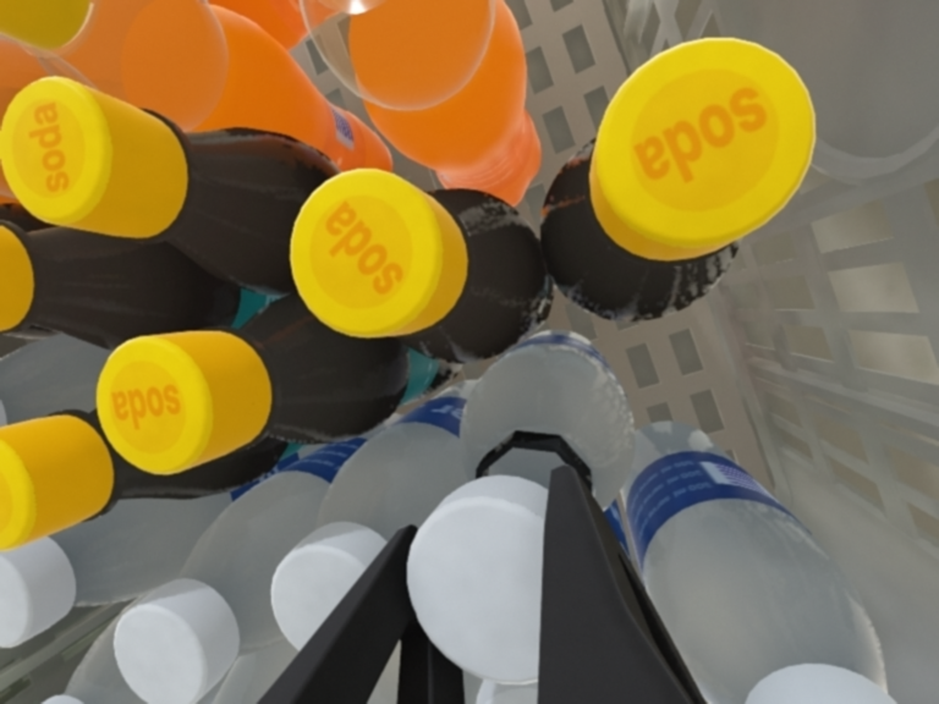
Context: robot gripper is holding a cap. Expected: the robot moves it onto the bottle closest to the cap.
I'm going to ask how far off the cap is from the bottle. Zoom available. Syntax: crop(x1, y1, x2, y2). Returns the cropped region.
crop(420, 400, 710, 690)
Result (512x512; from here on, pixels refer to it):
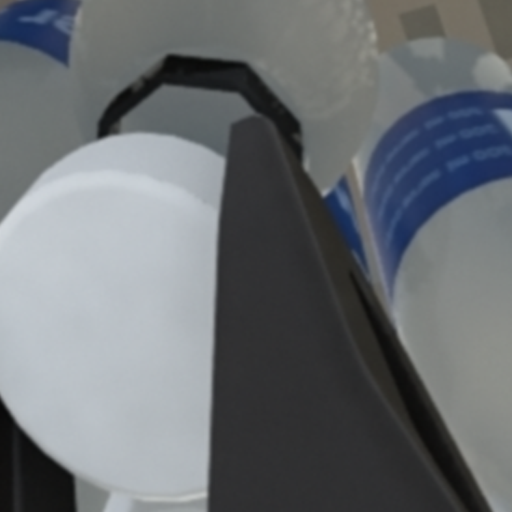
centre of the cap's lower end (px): (155, 276)
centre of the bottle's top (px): (194, 175)
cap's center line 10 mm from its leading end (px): (129, 329)
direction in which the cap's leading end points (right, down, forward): [0.32, -0.04, 0.95]
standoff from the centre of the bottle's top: 11.7 mm
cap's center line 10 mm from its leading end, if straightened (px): (140, 338)
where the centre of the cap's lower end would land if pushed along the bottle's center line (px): (170, 220)

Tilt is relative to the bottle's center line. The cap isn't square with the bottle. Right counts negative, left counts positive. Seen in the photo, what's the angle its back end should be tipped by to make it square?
-7°

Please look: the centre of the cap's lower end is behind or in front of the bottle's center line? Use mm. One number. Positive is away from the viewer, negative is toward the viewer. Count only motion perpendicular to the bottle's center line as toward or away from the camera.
+6.3

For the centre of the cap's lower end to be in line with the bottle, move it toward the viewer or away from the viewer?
toward
